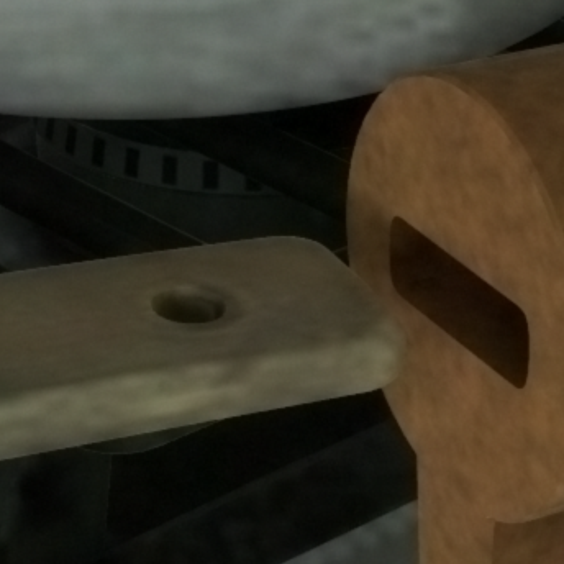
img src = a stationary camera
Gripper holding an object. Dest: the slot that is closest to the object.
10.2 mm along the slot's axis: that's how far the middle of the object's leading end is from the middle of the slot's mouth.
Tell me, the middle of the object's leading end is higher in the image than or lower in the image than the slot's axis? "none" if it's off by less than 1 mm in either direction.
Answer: higher
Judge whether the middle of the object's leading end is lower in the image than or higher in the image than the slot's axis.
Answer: higher
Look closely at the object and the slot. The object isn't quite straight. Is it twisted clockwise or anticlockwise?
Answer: clockwise
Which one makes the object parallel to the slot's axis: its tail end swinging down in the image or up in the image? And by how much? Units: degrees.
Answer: down, 4°
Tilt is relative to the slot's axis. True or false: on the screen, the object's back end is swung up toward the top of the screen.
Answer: True
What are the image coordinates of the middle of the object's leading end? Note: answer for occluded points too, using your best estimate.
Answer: (368, 304)
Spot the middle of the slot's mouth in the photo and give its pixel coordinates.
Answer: (456, 300)
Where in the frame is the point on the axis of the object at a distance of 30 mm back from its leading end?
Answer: (94, 349)
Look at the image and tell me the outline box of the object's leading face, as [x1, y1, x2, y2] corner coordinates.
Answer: [322, 240, 417, 370]
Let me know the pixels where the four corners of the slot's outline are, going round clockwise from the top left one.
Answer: (389, 209), (530, 315), (527, 397), (388, 286)
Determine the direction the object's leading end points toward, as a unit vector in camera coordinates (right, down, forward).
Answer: [0.81, -0.16, 0.56]
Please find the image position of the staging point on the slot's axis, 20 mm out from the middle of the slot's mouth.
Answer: (288, 341)
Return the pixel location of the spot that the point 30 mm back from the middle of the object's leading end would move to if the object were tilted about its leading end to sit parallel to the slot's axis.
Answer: (99, 369)
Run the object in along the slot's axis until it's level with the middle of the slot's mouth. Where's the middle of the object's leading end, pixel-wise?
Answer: (453, 284)
